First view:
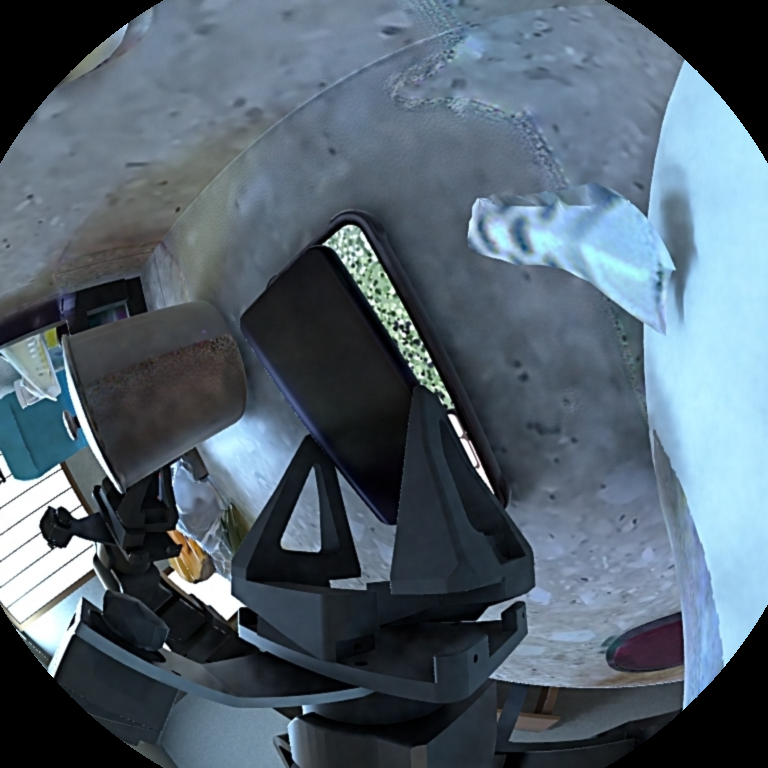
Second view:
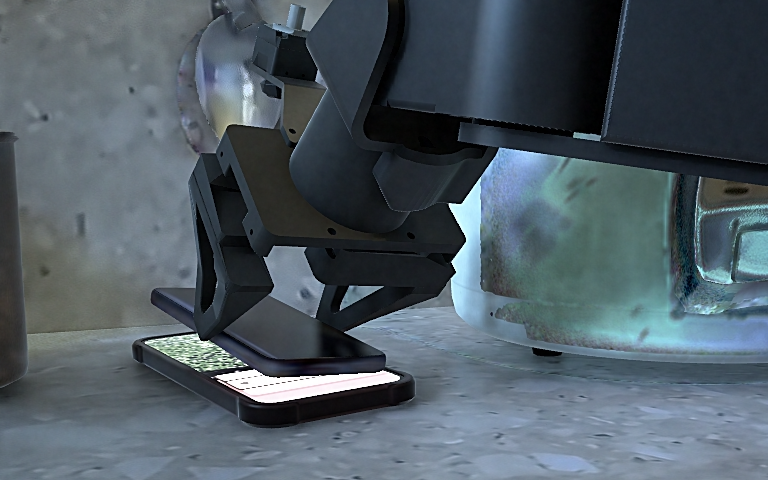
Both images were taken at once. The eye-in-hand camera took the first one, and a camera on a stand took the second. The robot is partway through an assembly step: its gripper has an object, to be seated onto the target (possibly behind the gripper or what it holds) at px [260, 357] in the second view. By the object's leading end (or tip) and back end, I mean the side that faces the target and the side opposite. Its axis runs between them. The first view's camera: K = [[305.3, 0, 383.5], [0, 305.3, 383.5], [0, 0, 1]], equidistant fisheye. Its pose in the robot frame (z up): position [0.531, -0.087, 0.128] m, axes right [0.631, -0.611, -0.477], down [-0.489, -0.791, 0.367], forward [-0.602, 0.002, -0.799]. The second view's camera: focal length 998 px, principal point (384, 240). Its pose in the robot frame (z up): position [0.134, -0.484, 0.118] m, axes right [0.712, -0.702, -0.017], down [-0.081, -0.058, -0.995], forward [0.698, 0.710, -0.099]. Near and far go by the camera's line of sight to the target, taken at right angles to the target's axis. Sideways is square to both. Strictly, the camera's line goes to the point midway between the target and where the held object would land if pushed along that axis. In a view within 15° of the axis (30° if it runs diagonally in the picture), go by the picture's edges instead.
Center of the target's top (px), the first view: (375, 397)
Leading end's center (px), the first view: (363, 407)
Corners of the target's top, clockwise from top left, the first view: (258, 291), (354, 199), (514, 516), (391, 527)
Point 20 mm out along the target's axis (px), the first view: (353, 414)
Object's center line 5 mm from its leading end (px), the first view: (359, 412)
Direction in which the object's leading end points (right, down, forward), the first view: [0.34, -0.42, 0.84]
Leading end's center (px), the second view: (258, 335)
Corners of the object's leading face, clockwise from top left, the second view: (146, 302), (253, 302), (389, 373), (266, 380)
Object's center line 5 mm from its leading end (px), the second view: (259, 325)
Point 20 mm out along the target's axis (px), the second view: (259, 318)
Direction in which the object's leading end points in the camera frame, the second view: [-0.13, 0.98, 0.13]
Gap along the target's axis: 11.3 mm
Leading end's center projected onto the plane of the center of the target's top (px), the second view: (259, 357)
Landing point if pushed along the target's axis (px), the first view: (375, 397)
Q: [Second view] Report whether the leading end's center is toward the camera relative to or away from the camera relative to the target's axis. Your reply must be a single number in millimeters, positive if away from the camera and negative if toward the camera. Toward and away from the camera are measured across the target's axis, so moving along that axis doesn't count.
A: -0.4
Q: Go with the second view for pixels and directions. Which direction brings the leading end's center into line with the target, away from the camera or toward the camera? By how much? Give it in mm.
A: 0.4 mm away
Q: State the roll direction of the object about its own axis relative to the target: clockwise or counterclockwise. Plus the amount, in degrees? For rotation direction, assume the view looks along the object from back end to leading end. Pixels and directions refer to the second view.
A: 1.5° counterclockwise
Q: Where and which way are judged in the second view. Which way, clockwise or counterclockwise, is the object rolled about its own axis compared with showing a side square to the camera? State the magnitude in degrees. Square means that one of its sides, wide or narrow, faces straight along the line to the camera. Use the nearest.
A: 28.7° counterclockwise
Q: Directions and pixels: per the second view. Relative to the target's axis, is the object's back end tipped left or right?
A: Right
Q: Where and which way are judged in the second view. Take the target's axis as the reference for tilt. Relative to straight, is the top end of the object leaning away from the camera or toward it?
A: It leans 3.1 degrees toward the camera.
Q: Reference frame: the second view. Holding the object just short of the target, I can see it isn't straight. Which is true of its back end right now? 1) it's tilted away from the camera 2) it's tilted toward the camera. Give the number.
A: 2
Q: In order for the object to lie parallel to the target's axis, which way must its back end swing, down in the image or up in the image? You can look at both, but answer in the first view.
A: Up
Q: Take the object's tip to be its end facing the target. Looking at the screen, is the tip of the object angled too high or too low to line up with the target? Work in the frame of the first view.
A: Too high
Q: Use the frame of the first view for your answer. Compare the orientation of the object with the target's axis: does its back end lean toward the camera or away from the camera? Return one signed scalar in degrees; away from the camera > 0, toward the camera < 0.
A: -4.6
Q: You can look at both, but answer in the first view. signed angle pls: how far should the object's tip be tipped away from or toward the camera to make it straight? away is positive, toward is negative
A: -4.6°
